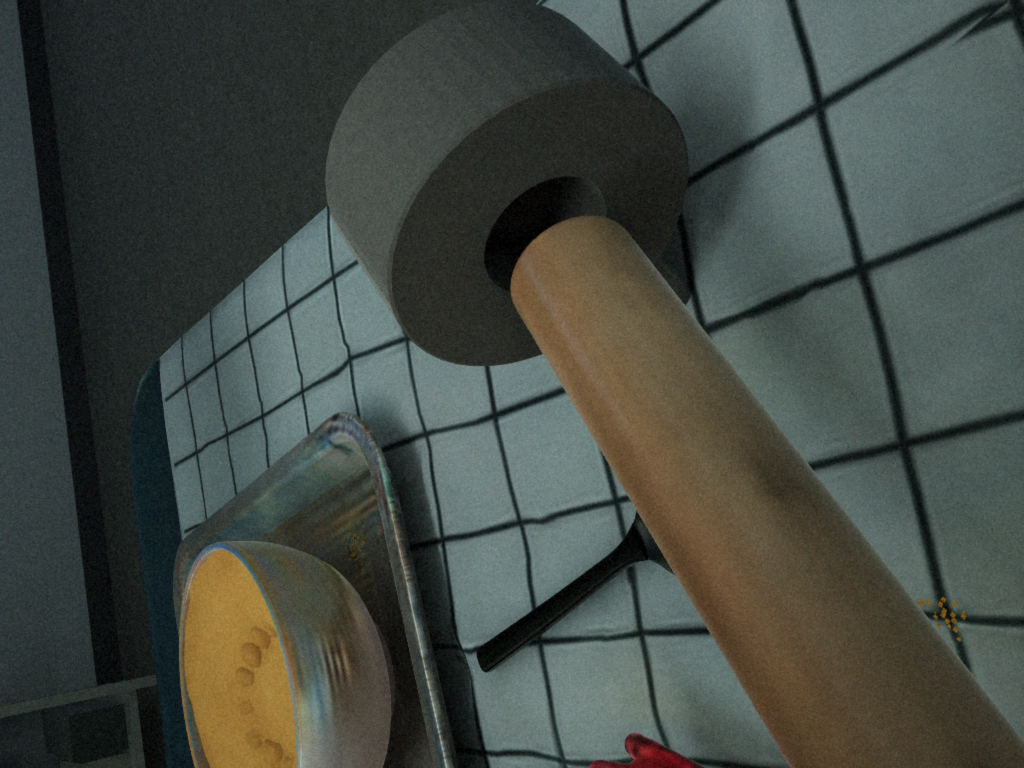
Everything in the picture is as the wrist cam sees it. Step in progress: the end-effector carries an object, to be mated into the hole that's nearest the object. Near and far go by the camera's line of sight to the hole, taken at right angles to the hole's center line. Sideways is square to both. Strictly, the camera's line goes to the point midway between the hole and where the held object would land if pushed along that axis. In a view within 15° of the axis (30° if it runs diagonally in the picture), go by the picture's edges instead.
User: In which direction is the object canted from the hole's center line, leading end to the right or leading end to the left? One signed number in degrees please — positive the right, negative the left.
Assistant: +4
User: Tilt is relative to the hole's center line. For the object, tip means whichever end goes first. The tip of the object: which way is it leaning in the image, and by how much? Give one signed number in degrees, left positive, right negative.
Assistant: -4°
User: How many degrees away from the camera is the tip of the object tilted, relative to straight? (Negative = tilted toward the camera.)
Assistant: 6°
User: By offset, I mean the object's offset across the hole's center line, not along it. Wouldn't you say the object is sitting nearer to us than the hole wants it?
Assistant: Yes
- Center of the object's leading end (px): (570, 269)
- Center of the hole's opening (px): (546, 237)
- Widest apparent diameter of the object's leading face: 134 px
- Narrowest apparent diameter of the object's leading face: 96 px
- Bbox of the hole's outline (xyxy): [484, 176, 606, 292]
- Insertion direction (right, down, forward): [-0.47, -0.65, 0.60]
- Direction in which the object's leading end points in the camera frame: [-0.36, -0.65, 0.67]
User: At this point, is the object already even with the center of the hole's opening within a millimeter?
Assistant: No
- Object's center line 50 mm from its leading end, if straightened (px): (715, 438)
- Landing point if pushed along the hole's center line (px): (535, 228)
